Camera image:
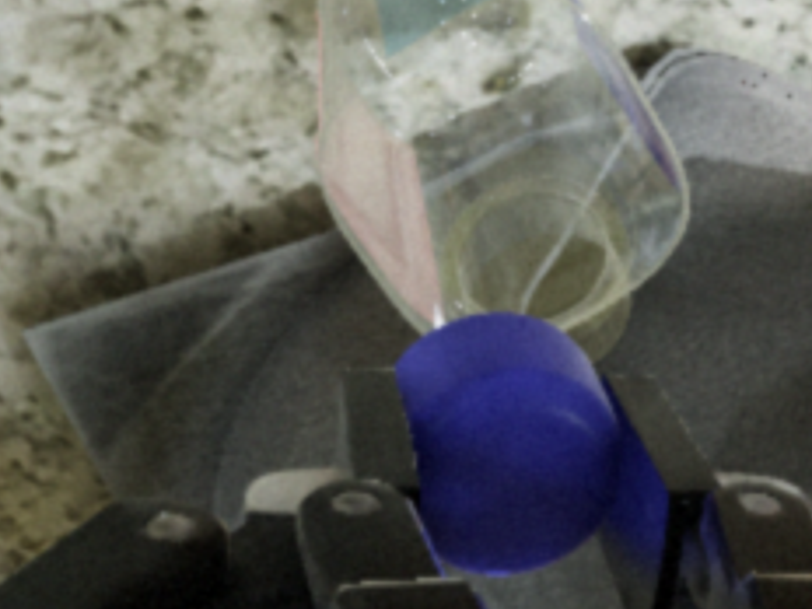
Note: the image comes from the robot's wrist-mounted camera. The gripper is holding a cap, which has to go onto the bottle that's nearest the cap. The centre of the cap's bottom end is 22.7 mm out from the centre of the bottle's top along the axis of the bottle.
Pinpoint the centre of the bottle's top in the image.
[550, 309]
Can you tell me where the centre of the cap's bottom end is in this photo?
[489, 414]
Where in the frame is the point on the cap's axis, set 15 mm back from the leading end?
[507, 470]
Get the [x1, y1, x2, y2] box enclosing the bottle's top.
[467, 233, 631, 379]
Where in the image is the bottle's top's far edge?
[566, 377]
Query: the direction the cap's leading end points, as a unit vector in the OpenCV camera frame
[-0.06, -0.37, 0.93]
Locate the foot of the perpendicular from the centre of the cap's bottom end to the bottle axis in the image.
[575, 387]
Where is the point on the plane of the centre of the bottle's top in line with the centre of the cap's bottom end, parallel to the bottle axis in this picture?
[472, 333]
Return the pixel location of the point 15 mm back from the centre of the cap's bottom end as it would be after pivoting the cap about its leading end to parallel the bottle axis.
[501, 477]
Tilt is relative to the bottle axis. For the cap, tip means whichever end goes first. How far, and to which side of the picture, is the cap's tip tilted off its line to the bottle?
3° to the left
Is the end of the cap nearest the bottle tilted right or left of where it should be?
left
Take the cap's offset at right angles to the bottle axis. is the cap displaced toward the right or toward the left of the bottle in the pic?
toward the left
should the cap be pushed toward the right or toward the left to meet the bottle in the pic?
toward the right
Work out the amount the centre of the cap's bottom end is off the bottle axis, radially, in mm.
12
